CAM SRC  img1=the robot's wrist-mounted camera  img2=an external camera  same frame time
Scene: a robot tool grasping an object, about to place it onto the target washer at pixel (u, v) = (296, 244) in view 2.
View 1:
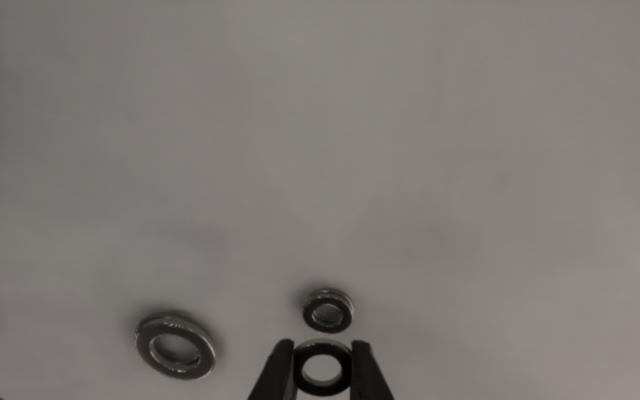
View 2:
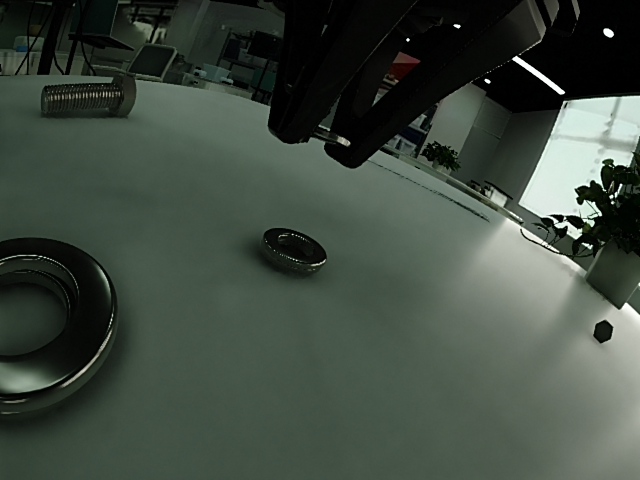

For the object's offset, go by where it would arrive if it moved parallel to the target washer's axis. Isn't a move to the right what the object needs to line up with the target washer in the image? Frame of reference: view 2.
Yes

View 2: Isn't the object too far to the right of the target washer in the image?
No

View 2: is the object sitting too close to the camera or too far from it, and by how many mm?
too far from the camera, 9.4 mm

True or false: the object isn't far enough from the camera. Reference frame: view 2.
False

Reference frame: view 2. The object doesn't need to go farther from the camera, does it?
No, it doesn't.

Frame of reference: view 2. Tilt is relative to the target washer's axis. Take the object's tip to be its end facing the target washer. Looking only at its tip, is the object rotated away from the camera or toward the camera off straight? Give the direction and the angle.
Toward the camera, 9°
